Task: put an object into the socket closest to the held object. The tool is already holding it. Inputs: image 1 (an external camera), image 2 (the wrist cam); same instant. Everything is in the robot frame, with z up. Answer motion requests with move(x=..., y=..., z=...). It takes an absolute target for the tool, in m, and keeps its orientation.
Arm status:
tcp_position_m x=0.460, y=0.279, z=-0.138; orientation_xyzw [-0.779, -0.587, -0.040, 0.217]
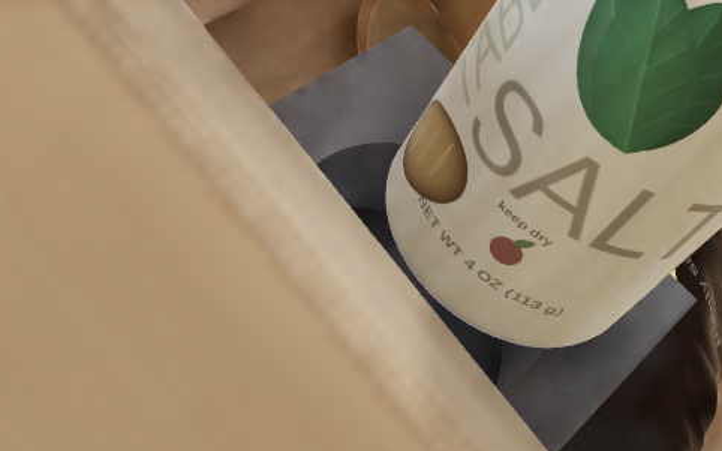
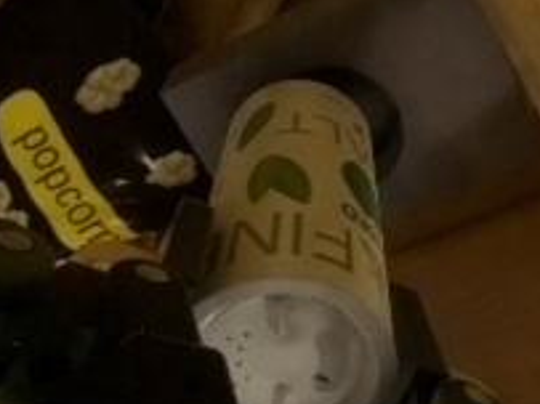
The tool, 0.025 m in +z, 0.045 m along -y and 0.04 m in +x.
move(x=0.500, y=0.234, z=-0.113)
